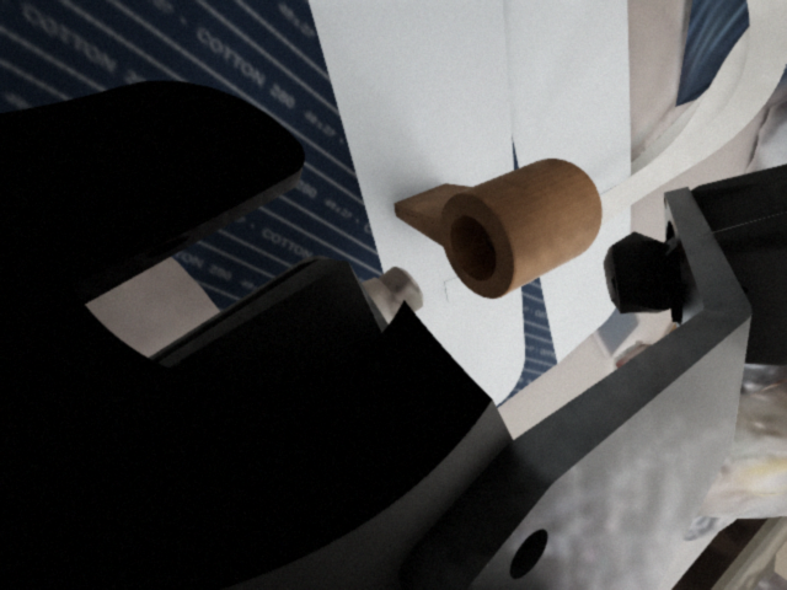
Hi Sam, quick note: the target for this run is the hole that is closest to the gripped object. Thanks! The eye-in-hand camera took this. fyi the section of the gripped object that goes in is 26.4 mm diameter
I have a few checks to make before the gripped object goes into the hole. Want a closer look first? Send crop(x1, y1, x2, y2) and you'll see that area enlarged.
crop(330, 120, 520, 310)
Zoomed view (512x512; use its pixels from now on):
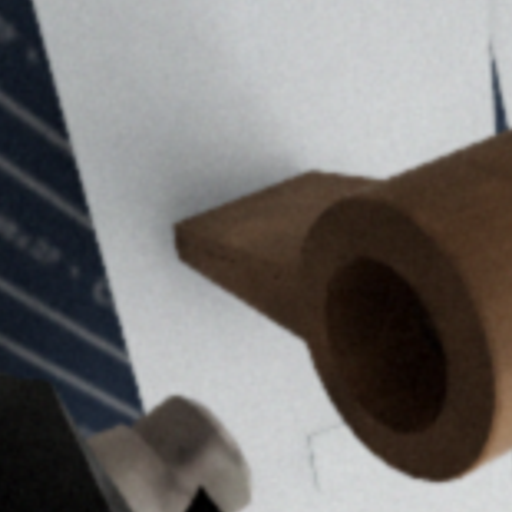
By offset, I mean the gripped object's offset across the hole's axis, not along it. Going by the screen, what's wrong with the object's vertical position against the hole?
It's low
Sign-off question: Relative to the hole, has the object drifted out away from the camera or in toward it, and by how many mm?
Out away from the camera, 17.6 mm
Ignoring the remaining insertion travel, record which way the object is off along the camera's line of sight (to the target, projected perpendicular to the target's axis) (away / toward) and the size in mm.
Away, 17.6 mm
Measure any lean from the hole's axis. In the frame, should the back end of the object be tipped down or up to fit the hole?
up
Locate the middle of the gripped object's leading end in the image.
(217, 445)
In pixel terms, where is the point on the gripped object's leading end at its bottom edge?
(253, 497)
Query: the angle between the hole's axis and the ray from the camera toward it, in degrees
58.0
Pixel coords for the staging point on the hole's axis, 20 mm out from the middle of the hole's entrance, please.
(265, 402)
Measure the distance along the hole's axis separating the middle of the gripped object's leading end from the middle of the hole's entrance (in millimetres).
24.1
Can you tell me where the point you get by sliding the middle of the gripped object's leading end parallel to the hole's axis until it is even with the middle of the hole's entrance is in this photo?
(335, 389)
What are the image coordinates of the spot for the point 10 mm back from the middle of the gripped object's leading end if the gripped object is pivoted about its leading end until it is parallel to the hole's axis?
(165, 469)
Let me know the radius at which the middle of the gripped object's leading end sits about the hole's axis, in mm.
17.8
